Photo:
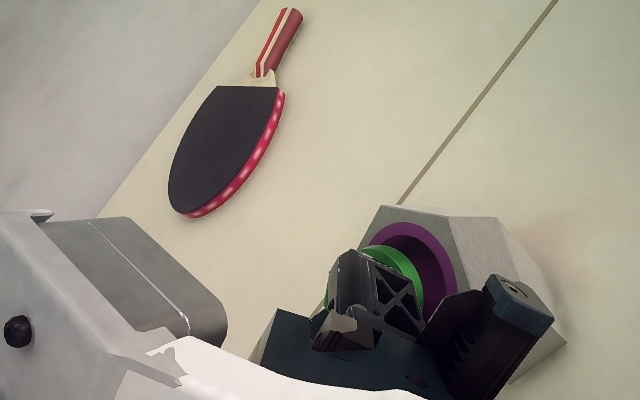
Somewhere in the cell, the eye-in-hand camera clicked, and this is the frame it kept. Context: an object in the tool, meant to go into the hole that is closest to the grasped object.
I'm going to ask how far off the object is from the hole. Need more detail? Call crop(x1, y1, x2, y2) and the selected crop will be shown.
crop(320, 210, 510, 400)
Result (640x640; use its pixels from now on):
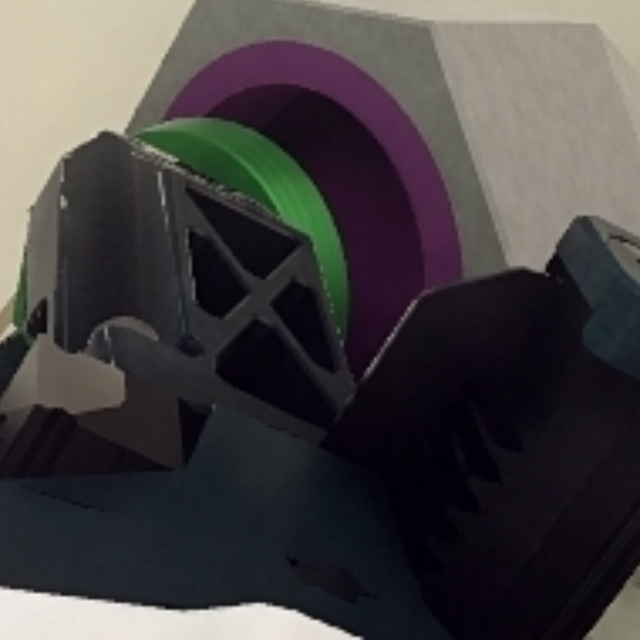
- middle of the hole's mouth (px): [281, 260]
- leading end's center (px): [198, 290]
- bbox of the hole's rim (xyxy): [161, 84, 424, 441]
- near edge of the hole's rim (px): [420, 241]
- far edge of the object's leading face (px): [65, 305]
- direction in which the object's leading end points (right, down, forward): [0.67, 0.12, 0.74]
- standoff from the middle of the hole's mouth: 0.97 cm
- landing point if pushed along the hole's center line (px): [254, 283]
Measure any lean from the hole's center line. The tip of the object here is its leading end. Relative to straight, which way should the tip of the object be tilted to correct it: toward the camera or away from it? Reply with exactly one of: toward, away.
toward
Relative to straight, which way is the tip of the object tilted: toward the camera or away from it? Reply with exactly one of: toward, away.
away
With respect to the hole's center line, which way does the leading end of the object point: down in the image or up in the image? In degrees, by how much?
3° down
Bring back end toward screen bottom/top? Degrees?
Toward screen bottom, 3°
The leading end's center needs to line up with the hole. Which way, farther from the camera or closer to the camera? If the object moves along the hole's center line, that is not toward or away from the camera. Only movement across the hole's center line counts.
closer
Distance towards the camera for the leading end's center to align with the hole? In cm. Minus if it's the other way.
+0.52
